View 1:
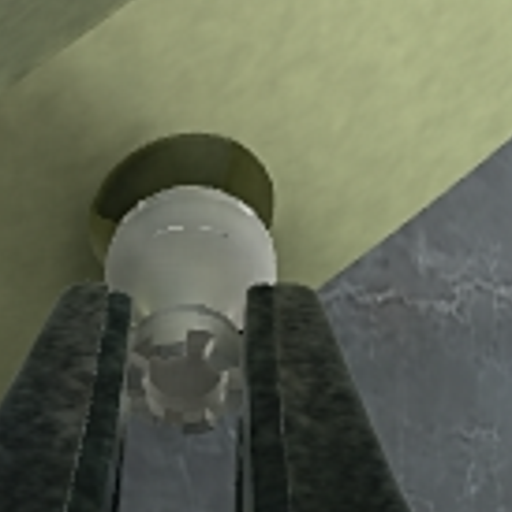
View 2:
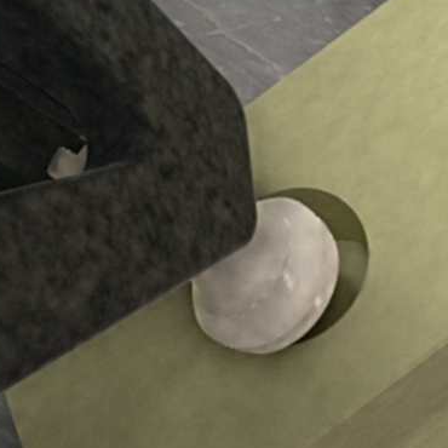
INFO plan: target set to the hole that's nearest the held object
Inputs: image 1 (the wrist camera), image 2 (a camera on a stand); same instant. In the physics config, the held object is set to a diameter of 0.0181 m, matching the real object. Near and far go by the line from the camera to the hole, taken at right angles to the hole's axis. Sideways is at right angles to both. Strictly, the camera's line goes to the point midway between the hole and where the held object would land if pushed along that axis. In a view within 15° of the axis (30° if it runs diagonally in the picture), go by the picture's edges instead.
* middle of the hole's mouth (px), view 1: (183, 217)
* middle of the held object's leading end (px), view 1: (191, 255)
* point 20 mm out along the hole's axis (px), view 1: (234, 313)
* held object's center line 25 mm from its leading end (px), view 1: (185, 372)
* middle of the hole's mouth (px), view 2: (286, 263)
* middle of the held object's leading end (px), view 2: (278, 284)
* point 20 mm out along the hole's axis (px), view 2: (209, 186)
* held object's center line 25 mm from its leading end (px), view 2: (111, 175)
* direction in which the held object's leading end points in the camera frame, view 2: [0.54, 0.44, 0.72]
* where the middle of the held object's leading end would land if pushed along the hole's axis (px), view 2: (286, 291)
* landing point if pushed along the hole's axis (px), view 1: (185, 244)
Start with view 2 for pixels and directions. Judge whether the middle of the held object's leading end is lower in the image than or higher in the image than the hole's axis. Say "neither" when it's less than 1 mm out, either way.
lower
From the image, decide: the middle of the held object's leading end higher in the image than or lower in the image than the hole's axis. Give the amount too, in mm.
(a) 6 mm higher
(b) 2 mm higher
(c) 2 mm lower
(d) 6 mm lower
c
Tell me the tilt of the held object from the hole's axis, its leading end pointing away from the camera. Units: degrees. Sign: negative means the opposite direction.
-15
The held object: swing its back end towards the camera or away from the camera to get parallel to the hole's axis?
towards
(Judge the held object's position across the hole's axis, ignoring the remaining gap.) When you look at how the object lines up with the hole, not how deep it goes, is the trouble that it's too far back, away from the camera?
No
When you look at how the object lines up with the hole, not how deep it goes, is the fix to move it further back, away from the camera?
Yes
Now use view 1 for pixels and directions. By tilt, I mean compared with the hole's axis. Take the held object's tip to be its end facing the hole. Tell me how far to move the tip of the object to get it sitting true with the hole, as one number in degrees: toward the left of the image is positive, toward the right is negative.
12°
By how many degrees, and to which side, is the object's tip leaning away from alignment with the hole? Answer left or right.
12 degrees, right
